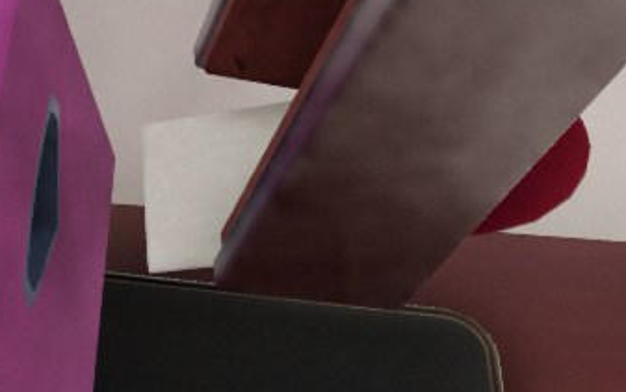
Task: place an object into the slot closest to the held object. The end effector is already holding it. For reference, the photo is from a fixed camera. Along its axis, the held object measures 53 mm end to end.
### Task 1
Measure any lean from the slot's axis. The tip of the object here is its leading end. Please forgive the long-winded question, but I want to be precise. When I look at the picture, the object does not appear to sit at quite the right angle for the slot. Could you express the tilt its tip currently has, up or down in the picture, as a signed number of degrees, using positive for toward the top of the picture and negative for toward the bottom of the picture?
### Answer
-3°

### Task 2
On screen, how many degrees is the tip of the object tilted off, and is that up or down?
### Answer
3°, down

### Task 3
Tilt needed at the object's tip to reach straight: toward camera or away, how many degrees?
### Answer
Away, 5°

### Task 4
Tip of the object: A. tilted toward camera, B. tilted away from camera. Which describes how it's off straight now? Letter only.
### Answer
A
